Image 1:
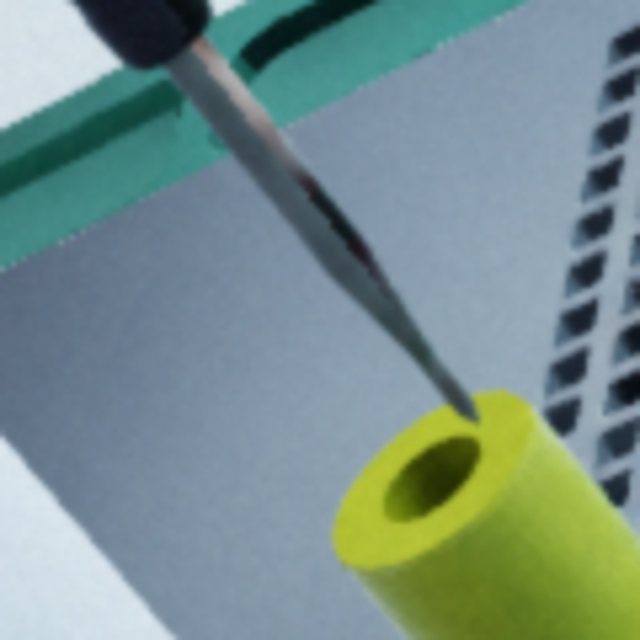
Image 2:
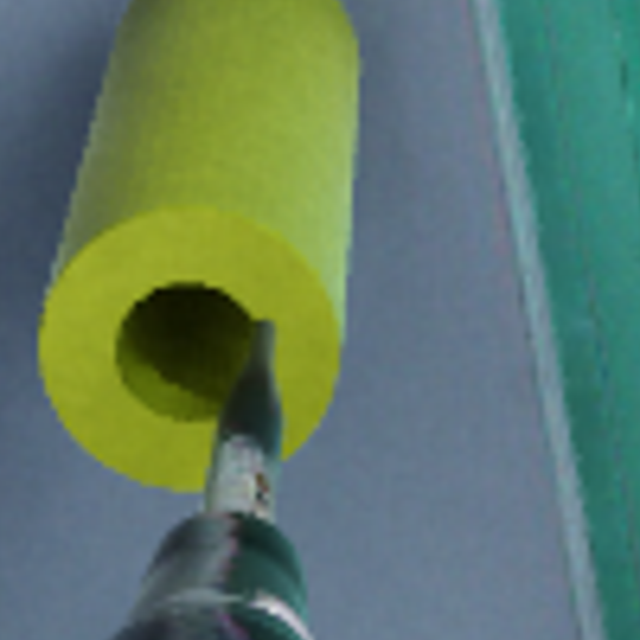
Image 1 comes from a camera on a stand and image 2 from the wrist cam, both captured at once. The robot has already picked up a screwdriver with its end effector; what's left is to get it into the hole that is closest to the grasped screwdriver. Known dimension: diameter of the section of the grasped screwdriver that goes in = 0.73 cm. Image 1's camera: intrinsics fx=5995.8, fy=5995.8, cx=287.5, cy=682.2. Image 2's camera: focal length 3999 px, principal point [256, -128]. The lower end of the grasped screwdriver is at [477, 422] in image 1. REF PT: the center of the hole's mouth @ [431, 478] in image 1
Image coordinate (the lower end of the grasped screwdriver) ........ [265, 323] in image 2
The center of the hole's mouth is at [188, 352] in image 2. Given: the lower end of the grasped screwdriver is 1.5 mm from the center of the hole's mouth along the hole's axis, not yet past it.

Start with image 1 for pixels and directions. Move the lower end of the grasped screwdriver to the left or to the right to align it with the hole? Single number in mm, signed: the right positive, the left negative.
-4.7
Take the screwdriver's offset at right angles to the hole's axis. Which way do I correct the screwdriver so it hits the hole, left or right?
left
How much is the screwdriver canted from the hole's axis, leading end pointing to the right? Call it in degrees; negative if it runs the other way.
-1
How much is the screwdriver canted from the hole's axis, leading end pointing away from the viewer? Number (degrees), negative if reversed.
-2
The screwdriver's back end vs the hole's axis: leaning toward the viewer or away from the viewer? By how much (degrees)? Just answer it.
2 degrees away
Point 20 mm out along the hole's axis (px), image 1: [255, 267]
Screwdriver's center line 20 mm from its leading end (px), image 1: [303, 202]
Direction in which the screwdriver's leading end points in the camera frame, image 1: [0.57, 0.69, 0.44]
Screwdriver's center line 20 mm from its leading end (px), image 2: [245, 458]
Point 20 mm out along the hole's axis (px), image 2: [163, 503]
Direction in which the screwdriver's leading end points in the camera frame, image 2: [0.05, -0.22, 0.97]
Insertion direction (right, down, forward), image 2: [0.04, -0.25, 0.97]
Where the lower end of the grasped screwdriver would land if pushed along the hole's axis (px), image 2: [266, 313]
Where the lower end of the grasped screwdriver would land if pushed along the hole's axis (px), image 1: [490, 438]
